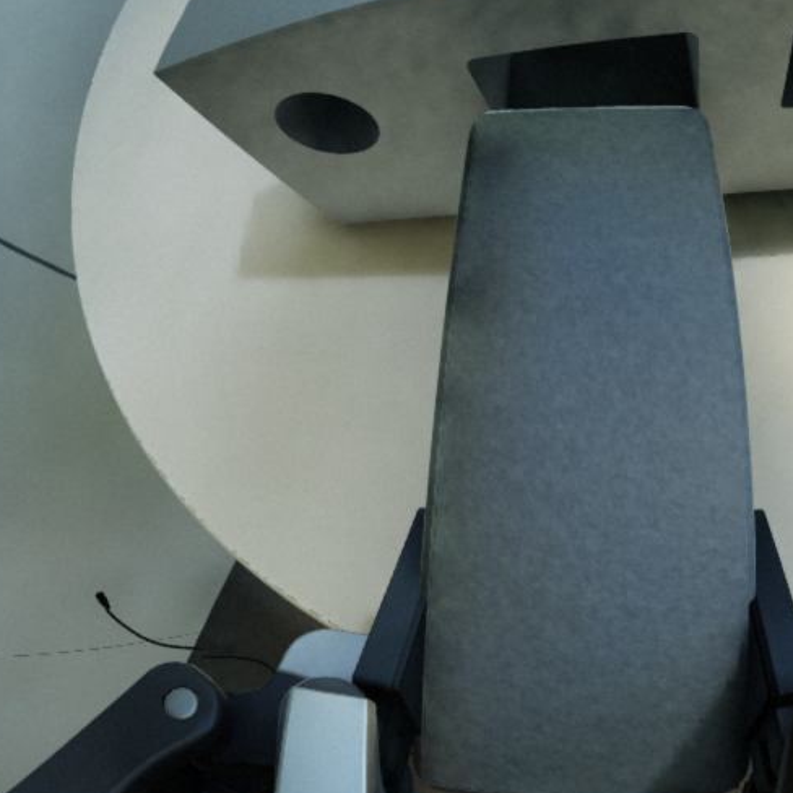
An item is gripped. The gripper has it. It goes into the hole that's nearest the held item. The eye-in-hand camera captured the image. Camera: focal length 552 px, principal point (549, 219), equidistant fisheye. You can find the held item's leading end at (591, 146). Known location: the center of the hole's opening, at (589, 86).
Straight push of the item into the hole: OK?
Not yet. Swing the item's rear end 7.3° further from the camera, pivoting on its leading end. Turn it 8.7° anticlockwise, as seen from its rear end. Move the item 0.61 cm nearer to the camera. Then push it straight in.

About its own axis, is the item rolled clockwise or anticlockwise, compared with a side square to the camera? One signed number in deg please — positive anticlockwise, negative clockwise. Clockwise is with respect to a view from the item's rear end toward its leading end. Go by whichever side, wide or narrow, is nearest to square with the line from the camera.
+0.1

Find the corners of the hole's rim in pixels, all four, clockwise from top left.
(463, 60), (698, 31), (699, 114), (503, 133)

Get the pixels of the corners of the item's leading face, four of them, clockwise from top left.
(481, 106), (699, 102), (683, 182), (501, 184)

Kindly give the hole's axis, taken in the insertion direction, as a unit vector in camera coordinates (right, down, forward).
[0.03, -0.91, 0.41]

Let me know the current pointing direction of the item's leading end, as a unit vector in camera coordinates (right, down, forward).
[0.03, -0.85, 0.53]

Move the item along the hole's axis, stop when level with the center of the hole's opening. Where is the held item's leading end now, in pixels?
(590, 102)

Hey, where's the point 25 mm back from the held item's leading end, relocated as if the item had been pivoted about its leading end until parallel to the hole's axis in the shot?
(592, 249)
